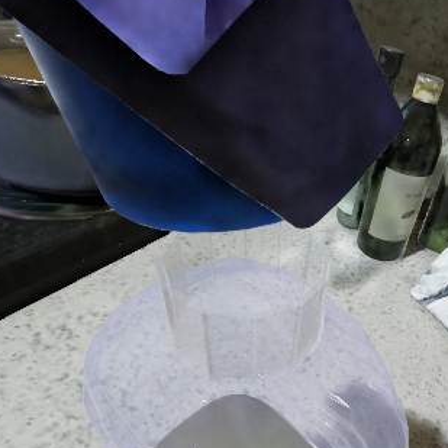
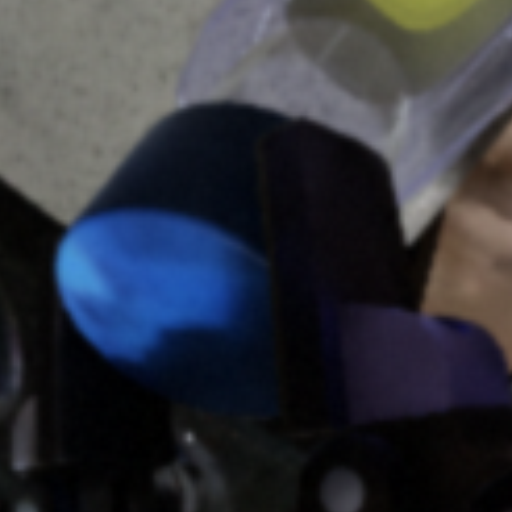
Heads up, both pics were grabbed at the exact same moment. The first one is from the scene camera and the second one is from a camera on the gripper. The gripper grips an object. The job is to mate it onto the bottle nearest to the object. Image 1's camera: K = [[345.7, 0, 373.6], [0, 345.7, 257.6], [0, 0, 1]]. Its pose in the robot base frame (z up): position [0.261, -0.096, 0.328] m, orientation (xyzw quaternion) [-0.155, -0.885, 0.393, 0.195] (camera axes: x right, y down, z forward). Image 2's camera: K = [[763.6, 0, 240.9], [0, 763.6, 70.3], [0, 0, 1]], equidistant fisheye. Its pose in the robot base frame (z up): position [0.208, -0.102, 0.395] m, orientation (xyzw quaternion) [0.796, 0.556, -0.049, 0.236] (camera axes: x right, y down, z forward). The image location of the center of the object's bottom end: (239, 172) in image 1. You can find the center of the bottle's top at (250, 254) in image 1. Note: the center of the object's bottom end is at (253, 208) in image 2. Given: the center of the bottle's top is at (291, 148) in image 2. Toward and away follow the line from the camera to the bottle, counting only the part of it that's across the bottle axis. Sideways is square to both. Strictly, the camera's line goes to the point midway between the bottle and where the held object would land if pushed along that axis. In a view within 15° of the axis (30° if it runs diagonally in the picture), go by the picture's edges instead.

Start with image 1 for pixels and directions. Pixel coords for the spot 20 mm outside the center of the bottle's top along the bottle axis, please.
(250, 171)

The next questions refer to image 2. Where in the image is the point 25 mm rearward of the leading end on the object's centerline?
(191, 321)

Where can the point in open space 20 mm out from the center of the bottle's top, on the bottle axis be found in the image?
(255, 200)

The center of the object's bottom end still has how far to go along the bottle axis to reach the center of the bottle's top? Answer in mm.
19.0 mm

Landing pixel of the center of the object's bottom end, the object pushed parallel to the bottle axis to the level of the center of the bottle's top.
(287, 158)

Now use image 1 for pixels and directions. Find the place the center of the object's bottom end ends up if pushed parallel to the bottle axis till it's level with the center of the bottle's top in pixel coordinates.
(240, 251)

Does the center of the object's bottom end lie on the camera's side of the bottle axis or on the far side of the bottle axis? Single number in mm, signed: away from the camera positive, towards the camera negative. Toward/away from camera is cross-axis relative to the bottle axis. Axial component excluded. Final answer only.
1.2

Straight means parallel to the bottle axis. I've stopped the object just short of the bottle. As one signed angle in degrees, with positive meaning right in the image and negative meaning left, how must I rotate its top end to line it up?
10°

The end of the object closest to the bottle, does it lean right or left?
It leans right.

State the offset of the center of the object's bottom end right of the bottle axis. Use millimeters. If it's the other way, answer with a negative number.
-2.1

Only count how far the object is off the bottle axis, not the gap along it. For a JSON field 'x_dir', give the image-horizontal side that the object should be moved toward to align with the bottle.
right

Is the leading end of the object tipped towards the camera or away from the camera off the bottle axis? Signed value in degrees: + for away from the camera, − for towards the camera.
-3

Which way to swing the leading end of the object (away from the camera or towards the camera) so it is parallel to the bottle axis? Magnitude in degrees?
away, 3°

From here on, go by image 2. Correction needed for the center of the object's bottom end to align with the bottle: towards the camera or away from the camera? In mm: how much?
towards, 2.4 mm

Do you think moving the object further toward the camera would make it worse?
No
